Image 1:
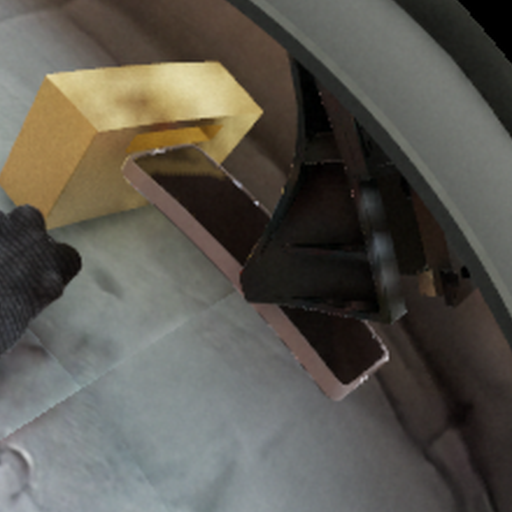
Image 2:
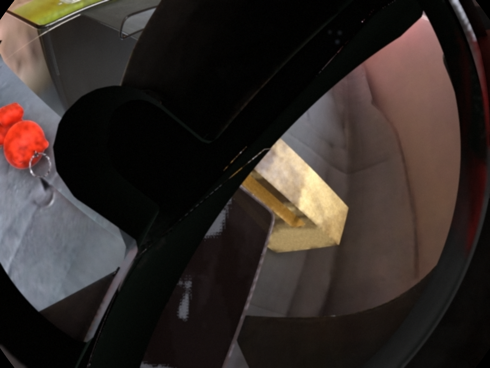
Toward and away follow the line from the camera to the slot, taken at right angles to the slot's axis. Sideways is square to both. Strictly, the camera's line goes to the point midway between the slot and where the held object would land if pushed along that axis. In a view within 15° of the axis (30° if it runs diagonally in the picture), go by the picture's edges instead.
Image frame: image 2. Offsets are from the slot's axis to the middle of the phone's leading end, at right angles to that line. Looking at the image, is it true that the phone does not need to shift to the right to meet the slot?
No

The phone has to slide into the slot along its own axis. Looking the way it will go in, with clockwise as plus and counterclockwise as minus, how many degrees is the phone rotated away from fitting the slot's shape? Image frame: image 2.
+6°

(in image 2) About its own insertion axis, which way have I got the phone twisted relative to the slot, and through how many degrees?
Clockwise, through 6 degrees.

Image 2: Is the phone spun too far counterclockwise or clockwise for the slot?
Clockwise

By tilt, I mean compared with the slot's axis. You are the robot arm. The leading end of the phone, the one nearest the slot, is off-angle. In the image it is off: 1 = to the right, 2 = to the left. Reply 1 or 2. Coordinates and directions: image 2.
2

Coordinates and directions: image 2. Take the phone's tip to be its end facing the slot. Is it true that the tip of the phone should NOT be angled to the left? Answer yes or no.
yes

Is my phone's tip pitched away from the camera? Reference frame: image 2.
Yes.

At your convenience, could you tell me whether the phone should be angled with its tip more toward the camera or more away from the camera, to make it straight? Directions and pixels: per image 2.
Toward
